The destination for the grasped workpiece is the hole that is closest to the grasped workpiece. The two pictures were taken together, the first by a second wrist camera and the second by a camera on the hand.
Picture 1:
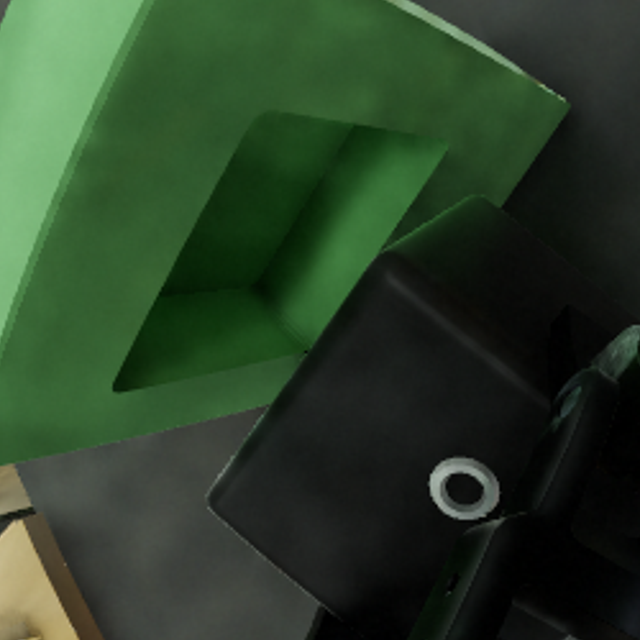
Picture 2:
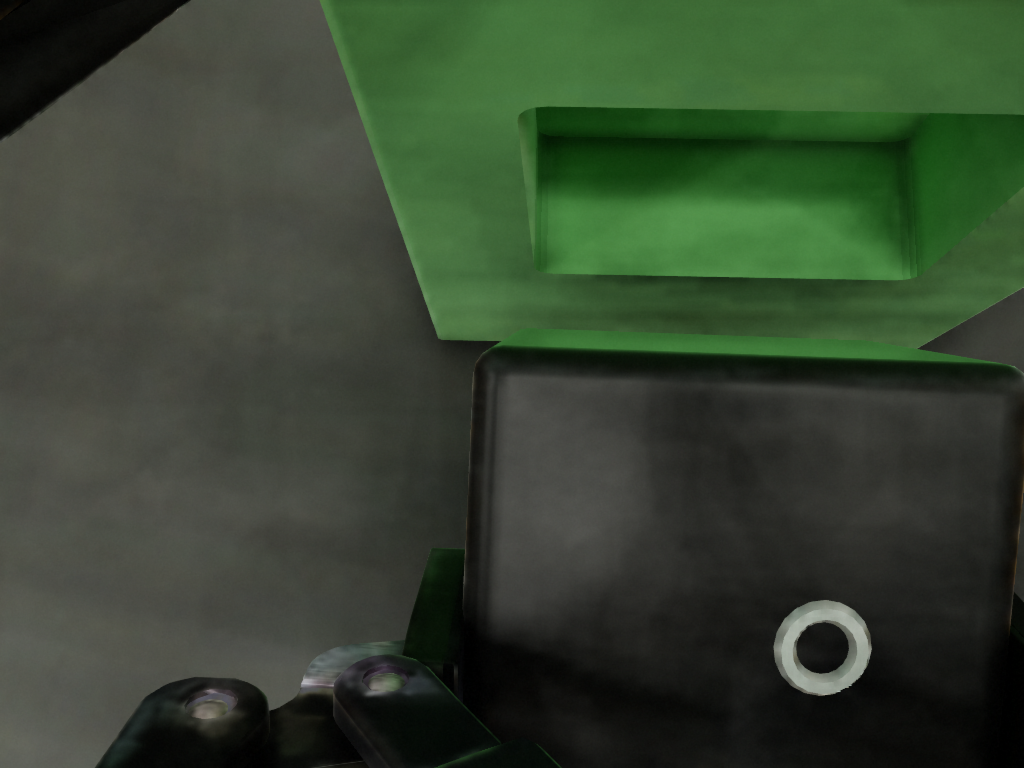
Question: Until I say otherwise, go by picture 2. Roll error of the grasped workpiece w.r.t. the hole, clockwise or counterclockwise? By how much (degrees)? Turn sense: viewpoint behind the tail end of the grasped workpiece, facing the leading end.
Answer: 0°
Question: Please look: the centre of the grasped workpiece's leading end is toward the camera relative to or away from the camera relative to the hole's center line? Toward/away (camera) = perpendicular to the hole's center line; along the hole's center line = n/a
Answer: away
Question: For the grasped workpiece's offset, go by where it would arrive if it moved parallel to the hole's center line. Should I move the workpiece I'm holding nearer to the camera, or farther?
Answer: I should move it nearer.
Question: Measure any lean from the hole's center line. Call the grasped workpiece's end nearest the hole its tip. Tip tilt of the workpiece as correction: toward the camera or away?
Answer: As correction, the tip should be tilted 16° away from the camera.
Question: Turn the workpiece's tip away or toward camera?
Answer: away
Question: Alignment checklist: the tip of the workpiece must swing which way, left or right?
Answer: left
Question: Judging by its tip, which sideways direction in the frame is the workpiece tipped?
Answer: Right
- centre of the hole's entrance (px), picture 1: [291, 259]
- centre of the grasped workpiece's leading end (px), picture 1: [348, 334]
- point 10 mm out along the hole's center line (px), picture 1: [317, 287]
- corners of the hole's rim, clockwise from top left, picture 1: [266, 95], [452, 143], [307, 356], [108, 394]
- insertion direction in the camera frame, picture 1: [-0.65, -0.61, 0.45]
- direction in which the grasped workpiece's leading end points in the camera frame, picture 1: [-0.77, -0.60, 0.20]
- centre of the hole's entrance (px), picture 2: [757, 212]
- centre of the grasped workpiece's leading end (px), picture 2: [719, 342]
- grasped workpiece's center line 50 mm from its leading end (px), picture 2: [703, 638]
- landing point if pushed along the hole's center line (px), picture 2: [717, 221]
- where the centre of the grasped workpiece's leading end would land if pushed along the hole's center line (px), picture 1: [293, 276]
